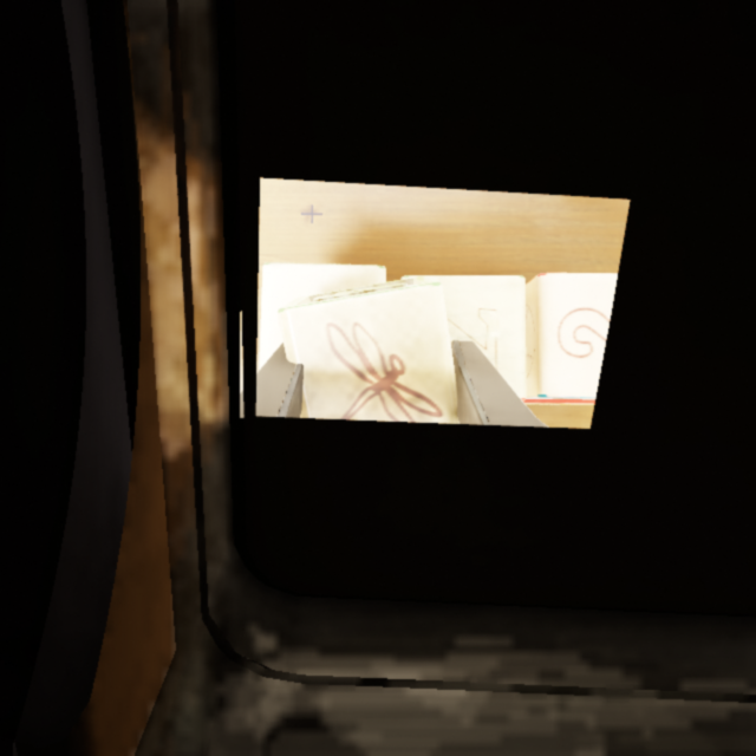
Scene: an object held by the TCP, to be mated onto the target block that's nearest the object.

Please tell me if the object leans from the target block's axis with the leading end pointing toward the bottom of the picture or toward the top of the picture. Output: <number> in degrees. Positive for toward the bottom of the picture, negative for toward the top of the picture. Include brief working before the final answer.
Leading end at (372, 351)
20 mm back along its center line: (372, 367)
If it were straight, that would be at (372, 342)
The difference has a component of 25.0 px toward the bottom of the picture
At about 5.09 px/mm, that's 25.0 / 5.09 = 4.9 mm
Its top leans asin(4.9 / 20) = 14° that way, so its leading end points toward the top of the picture
Final answer: -14

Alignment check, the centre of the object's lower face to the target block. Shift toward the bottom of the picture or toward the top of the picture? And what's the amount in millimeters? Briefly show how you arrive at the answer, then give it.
Leading end at (372, 351), target block at (321, 325)
Gap along the axis ≈ 5.5 mm
Pushed straight on, it lands at (372, 353)
Its miss has a component of 27.9 px toward the bottom of the picture
Scale that way ≈ 4.2 px/mm
Offset = 27.9 / 4.2 = 6.6 mm
Final answer: 6.6 mm up

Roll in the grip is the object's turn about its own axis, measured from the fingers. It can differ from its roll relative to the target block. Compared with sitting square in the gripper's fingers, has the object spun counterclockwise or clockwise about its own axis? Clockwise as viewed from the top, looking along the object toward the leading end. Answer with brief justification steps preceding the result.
Across its leading end, its midline runs from (309, 362) to (436, 340)
Square in the fingers, that would run from (308, 349) to (437, 354)
So it's rolled about 12° counterclockwise
Final answer: Counterclockwise

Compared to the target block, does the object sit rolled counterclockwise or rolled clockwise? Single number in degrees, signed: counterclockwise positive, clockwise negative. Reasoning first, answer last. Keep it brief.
Across its leading end, its midline runs from (309, 362) to (436, 340)
Matched to the target block, that would run from (308, 350) to (437, 353)
So it's rolled about 11° counterclockwise
Final answer: 11

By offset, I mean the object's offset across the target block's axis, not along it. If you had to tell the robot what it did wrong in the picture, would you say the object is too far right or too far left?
I'd say it's too far right.

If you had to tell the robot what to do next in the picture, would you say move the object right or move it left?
I'd say move it left.
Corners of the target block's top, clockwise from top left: (262, 260), (384, 264), (381, 391), (258, 388)
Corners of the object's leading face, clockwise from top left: (296, 297), (426, 275), (446, 404), (321, 424)
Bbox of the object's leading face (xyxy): [296, 275, 446, 424]
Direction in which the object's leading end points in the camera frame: [-0.01, -0.20, 0.98]
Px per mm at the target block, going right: 4.2
